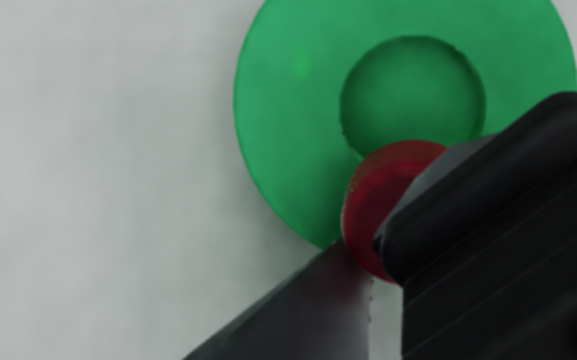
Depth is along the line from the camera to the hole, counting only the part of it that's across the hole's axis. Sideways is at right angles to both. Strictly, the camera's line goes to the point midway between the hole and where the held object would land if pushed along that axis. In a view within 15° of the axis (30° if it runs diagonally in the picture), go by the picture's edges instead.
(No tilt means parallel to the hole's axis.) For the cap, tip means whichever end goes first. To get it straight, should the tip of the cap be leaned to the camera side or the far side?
Lean it 3.8° to the far side.
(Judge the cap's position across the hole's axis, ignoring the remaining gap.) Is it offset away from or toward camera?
Away
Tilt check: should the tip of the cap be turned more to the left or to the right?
left
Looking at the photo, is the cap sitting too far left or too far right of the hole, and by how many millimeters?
Too far left, 10 mm
